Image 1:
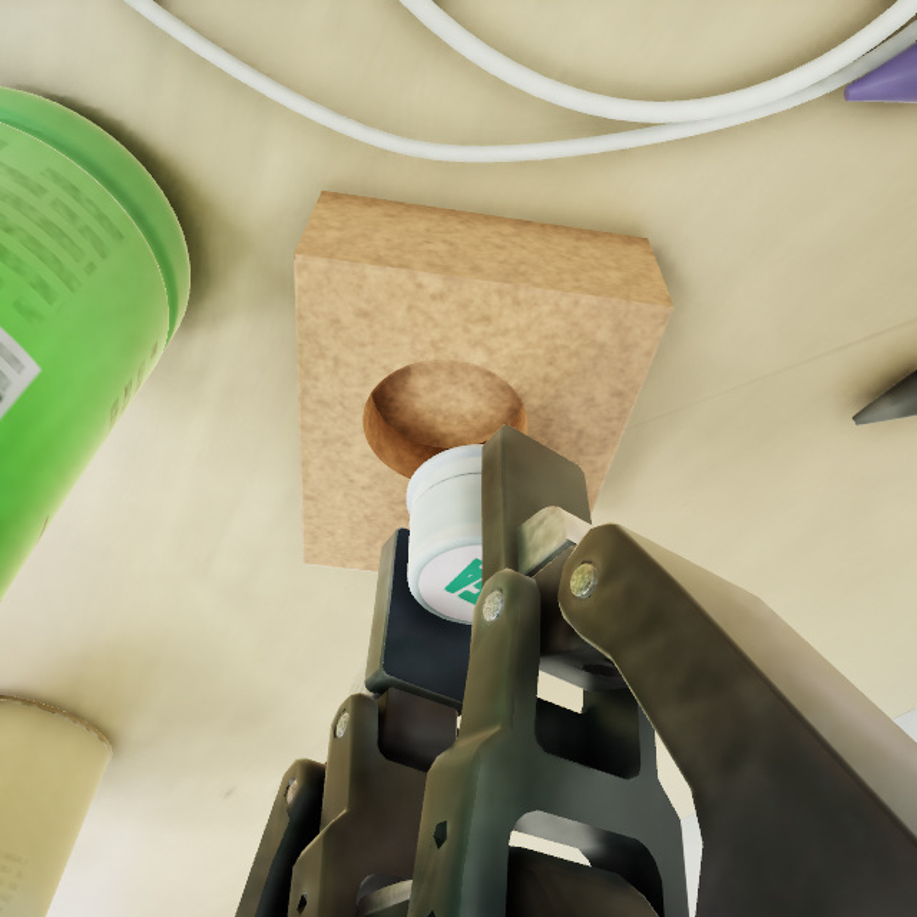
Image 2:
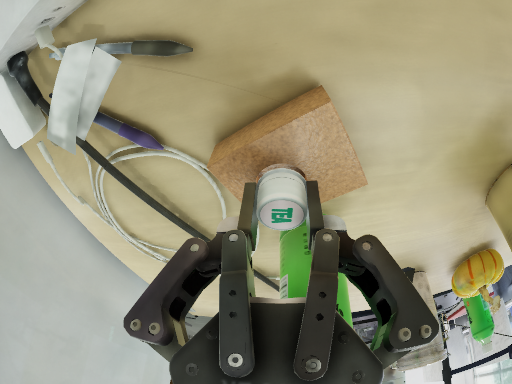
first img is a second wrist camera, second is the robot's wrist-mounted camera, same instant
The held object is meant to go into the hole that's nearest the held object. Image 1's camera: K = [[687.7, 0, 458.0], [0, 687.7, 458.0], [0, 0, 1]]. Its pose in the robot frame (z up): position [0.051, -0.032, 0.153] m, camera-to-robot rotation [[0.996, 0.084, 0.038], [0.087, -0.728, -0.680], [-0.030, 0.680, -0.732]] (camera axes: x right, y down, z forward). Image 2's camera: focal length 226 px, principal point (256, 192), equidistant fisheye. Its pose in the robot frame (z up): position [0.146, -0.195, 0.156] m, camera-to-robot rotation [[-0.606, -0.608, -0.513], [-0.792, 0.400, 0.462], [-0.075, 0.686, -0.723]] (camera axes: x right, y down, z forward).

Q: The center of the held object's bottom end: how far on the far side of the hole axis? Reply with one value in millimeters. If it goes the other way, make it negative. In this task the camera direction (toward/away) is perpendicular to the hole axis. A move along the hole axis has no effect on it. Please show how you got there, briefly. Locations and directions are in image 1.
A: Image 1: leading end at (480, 498), hole at (445, 427)
Image 2: leading end at (282, 188), hole at (281, 184)
Let g be the gap along the axis, d the offset away from image 1's camera, and s the offset to the right in image 1
s ≈ 8.7 mm
In image 1 it looks 15.0 mm out along the axis: 0.65 g + 0.76 d - 0.03 s = 15.0
In image 2 it looks 2.5 mm out along the axis: 0.66 g - 0.44 d - 0.6 s = 2.5
Solving: g = 16.0 mm, d = 6.4 mm
So: 6.4
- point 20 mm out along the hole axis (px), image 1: (441, 489)
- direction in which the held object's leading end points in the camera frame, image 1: [0.01, -0.69, 0.73]
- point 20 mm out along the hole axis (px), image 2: (281, 204)
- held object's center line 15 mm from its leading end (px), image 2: (282, 205)
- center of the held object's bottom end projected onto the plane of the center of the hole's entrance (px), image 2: (281, 173)
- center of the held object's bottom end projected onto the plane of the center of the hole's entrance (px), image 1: (481, 450)
